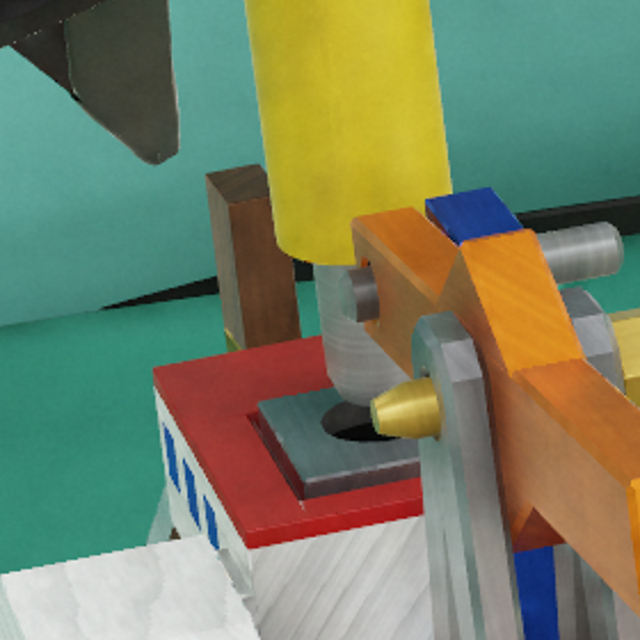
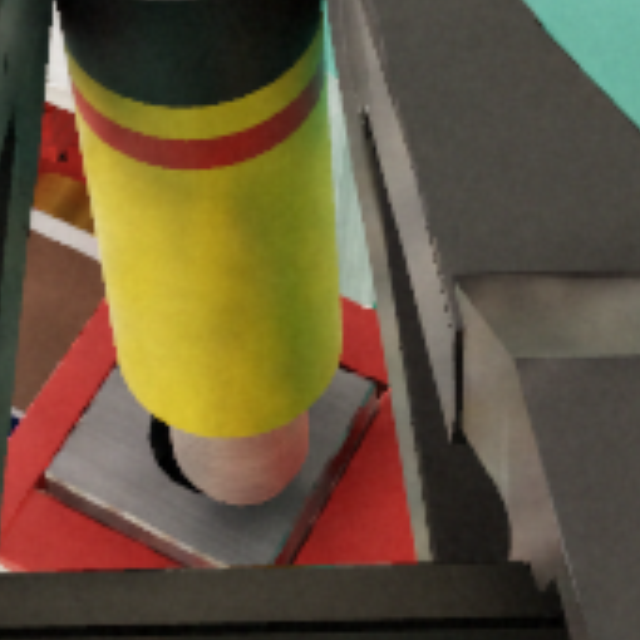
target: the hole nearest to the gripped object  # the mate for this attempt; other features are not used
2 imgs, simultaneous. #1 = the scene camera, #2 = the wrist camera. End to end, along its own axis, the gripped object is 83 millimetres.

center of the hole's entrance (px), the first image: (380, 417)
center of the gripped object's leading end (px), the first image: (386, 387)
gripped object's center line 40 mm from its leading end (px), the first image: (347, 86)
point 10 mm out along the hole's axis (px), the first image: (371, 342)
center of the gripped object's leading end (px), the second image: (242, 454)
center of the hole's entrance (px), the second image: (218, 431)
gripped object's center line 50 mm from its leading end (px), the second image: (207, 153)
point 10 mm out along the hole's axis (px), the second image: (211, 379)
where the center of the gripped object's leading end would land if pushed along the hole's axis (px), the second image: (243, 463)
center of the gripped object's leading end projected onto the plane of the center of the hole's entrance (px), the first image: (387, 401)
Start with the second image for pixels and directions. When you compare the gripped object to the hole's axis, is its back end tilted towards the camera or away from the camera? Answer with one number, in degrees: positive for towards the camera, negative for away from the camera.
-1
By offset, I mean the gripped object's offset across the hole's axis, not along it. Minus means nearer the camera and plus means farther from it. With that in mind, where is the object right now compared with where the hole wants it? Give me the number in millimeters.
-4.1 mm
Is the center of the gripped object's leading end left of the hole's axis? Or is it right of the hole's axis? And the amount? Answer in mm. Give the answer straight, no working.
right, 2.2 mm
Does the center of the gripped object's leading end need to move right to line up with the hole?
no
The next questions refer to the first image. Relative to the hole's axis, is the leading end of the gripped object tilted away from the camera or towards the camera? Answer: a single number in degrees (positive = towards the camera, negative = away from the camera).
0
